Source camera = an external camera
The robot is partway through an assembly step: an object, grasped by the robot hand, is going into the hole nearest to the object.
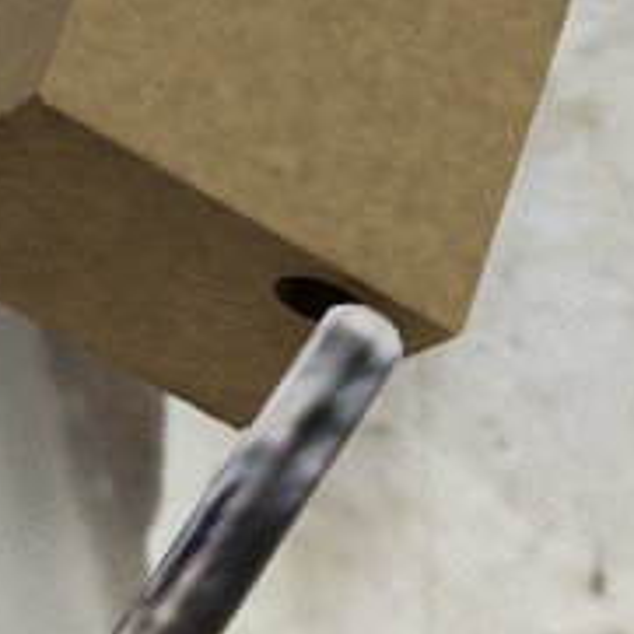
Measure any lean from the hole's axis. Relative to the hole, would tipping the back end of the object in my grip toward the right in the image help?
Yes
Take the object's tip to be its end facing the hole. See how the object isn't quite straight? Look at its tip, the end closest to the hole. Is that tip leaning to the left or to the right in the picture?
Right
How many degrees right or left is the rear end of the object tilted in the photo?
11° left.
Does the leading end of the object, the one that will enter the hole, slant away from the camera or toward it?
away
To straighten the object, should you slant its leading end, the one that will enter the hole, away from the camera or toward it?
toward
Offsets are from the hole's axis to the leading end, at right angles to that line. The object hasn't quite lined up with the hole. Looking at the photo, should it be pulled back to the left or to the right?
It should be pulled back to the left.
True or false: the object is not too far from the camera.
True
